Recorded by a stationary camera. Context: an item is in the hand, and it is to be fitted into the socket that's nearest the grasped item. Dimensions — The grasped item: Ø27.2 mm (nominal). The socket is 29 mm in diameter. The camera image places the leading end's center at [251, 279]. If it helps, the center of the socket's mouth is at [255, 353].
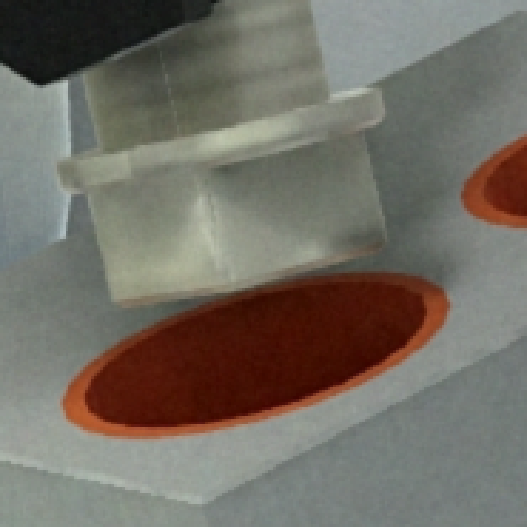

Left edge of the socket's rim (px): [84, 402]
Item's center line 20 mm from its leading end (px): [196, 42]
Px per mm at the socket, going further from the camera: 3.9
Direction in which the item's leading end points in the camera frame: [0.23, 0.97, 0.03]
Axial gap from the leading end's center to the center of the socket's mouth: 6.0 mm
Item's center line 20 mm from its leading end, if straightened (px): [186, 55]
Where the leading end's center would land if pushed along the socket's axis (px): [270, 346]
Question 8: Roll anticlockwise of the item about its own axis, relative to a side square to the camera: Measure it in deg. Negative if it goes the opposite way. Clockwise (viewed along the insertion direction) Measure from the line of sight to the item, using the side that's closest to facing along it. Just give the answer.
35
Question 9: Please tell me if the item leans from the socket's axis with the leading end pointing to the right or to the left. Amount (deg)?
Left, 3 degrees
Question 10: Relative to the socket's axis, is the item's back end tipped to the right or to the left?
Right
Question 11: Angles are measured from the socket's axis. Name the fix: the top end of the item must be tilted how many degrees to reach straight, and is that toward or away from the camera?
15 degrees toward the camera
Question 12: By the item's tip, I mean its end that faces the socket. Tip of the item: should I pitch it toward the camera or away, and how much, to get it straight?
Away, 15°
